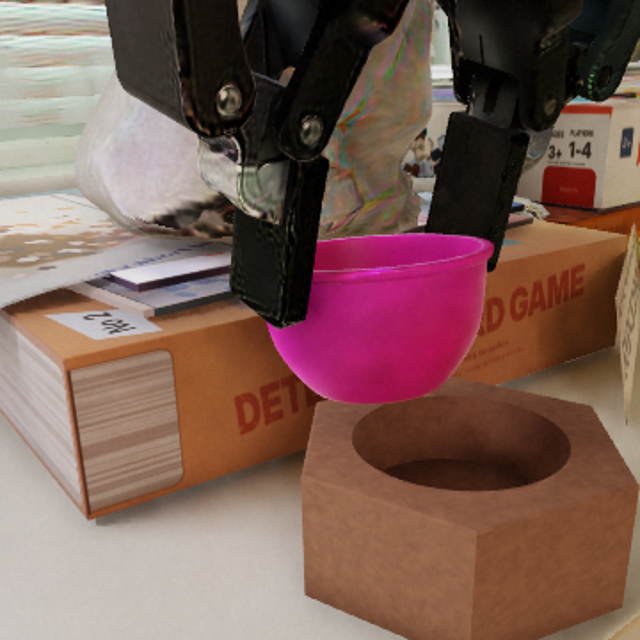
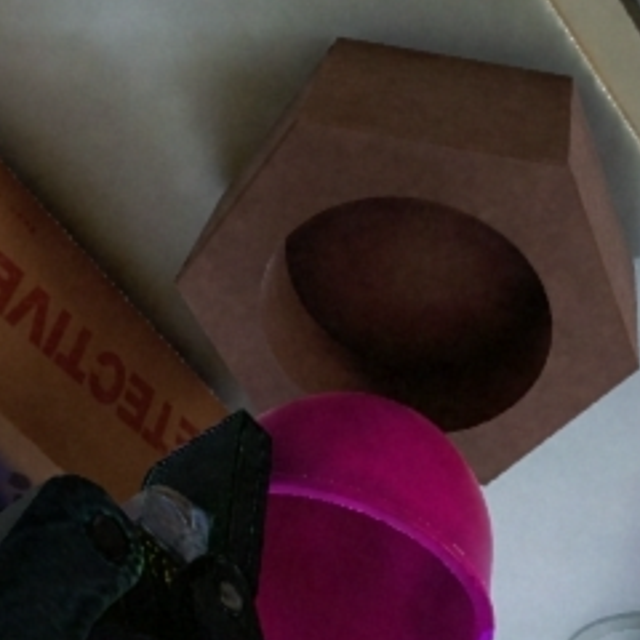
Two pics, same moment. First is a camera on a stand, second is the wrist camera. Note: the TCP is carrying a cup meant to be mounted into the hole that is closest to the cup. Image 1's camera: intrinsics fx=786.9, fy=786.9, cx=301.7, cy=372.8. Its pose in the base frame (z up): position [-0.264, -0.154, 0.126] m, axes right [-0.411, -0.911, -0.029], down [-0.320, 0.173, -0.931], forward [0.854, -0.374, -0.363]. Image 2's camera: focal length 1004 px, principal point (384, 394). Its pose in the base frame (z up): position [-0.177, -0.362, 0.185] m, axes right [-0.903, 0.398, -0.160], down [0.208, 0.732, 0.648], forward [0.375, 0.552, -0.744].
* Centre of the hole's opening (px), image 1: (458, 437)
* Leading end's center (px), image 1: (377, 383)
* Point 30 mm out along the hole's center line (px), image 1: (463, 328)
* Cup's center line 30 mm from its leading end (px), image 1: (370, 268)
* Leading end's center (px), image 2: (370, 455)
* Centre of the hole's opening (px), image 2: (403, 326)
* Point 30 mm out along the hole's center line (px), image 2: (377, 434)
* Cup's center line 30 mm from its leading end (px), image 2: (327, 579)
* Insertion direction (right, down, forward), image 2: [0.16, -0.65, 0.74]
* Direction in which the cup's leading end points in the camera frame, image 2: [0.24, -0.68, 0.70]
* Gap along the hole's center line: 1.4 cm
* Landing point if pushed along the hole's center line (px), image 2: (382, 406)
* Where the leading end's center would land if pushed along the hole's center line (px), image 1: (377, 433)
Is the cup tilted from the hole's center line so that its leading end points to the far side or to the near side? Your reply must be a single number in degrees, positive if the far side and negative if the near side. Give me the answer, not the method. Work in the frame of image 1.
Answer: -4.2
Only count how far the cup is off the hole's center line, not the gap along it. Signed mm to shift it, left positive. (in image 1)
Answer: -21 mm
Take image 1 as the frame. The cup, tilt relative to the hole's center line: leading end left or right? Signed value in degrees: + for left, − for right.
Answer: -3.7
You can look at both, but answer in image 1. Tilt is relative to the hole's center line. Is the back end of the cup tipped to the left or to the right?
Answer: left
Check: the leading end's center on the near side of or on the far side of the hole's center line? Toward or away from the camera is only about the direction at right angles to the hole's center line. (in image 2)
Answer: Far side
